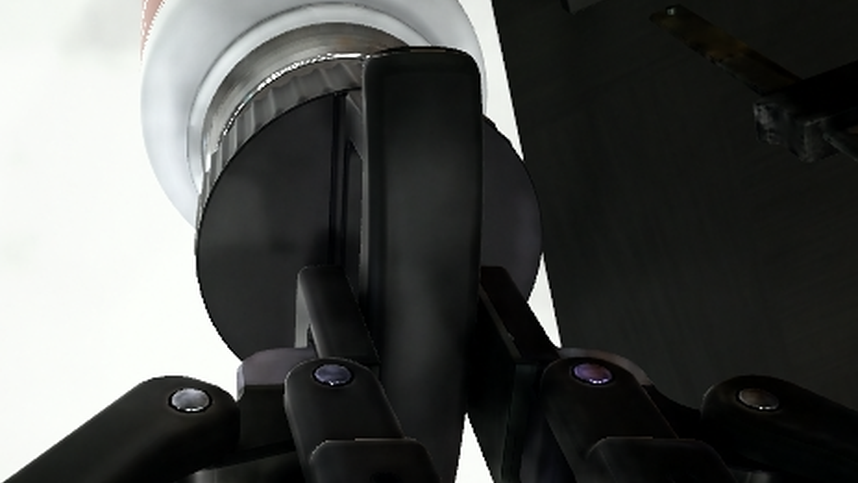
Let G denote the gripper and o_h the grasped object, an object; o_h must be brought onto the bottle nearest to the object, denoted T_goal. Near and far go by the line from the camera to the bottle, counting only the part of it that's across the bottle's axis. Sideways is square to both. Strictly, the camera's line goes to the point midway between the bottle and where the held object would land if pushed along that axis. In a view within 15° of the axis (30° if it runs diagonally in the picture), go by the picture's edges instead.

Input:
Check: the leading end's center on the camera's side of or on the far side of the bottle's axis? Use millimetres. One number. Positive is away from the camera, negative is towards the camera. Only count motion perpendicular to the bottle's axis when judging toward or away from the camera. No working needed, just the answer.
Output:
+3.6

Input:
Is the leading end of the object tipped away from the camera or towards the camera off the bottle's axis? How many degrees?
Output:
away, 6.7°

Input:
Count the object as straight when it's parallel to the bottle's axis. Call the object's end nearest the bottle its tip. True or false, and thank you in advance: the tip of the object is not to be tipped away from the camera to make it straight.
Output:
True
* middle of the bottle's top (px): (336, 173)
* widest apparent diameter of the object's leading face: 316 px
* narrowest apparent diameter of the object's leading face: 288 px
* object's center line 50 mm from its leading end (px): (396, 323)
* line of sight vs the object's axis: 23.0°
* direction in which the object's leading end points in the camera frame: [-0.03, -0.40, 0.92]

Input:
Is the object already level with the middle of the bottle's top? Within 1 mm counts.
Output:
no
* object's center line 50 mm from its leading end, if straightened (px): (403, 351)
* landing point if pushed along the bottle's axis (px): (341, 185)
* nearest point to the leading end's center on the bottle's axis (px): (348, 203)
